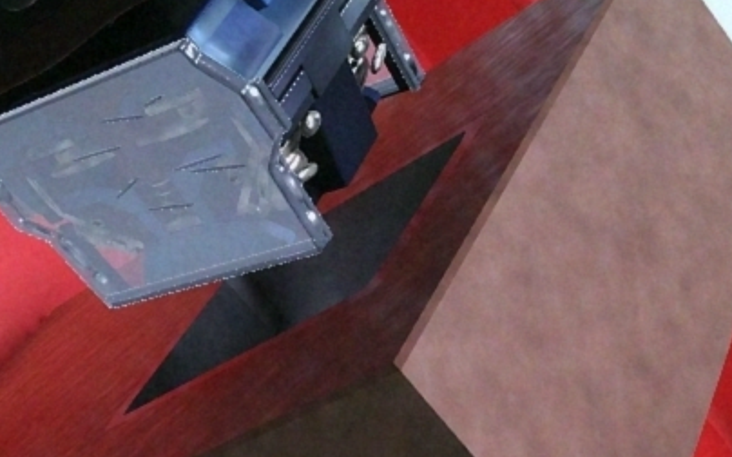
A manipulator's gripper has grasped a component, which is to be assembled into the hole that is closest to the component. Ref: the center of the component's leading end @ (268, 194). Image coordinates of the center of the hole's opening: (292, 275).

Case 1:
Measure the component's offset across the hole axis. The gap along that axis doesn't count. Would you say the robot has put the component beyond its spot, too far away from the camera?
No

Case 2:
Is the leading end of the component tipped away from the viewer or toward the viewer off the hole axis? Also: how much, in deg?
11° away

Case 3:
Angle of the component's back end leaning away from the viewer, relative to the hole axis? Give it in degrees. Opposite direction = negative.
-11

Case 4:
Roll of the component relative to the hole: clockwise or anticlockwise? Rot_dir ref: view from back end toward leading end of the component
clockwise

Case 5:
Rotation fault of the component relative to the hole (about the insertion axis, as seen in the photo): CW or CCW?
CW

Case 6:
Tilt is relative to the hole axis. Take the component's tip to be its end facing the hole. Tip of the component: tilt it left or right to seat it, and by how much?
Right by 3°

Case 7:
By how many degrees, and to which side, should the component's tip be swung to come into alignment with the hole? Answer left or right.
3 degrees, right
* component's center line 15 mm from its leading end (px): (183, 79)
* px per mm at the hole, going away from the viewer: 2.1
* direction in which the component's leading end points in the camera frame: [0.53, 0.70, 0.47]
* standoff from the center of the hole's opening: 8.6 mm
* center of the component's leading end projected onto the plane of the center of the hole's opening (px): (320, 256)
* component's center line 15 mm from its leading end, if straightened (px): (172, 81)
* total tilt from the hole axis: 12°
